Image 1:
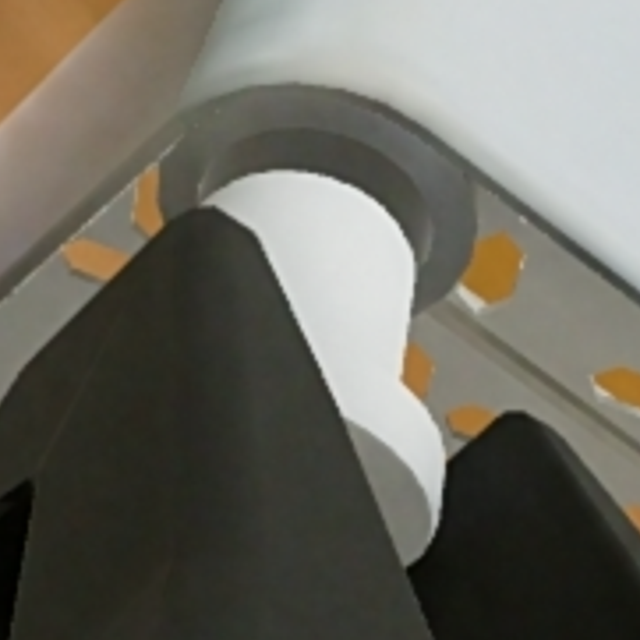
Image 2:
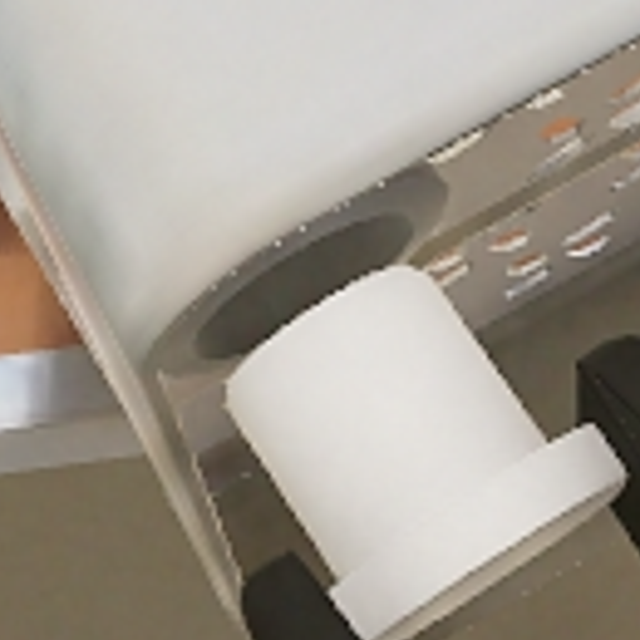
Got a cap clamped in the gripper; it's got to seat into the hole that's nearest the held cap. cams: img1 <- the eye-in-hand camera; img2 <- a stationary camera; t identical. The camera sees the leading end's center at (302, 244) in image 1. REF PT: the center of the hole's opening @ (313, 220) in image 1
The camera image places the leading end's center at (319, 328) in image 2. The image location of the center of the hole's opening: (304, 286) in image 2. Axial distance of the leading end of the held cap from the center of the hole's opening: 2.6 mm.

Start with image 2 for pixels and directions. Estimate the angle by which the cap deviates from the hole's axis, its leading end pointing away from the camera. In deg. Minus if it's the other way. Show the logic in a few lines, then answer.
If it were straight, the cap would be seen about 76° from end-on
It's seen about 79° from end-on
Its back end leans 79 - 76 = 3° further from the camera, so its leading end points nearer to the camera
Answer: -3
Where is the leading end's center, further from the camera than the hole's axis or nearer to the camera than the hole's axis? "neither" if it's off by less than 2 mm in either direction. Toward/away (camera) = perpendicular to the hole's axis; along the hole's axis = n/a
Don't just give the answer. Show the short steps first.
Image 2: leading end at (319, 328), hole at (304, 286)
Image 1: leading end at (302, 244), hole at (313, 220)
Let g be the gap along the axis, d the offset away from image 2's camera, and s the offset to the right in image 2
s ≈ -0.5 mm
In image 2 it looks 2.4 mm out along the axis: 0.96 g + 0.26 d = 2.4
In image 1 it looks 1.4 mm out along the axis: 0.72 g + 0.65 d + 0.26 s = 1.4
Solving: g = 2.7 mm, d = -0.6 mm
Answer: neither
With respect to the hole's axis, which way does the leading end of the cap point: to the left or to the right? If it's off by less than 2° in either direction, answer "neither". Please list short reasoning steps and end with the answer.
Leading end at (319, 328)
10 mm back along its center line: (423, 483)
If it were straight, that would be at (414, 487)
The difference has a component of 9.2 px to the right
At about 19.02 px/mm, that's 9.2 / 19.02 = 0.5 mm
Its back end leans asin(0.5 / 10) = 3° that way, so its leading end points to the left
Answer: Left
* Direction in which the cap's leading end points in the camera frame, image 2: [-0.54, -0.82, 0.21]
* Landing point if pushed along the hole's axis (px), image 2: (295, 289)
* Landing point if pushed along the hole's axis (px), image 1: (310, 211)
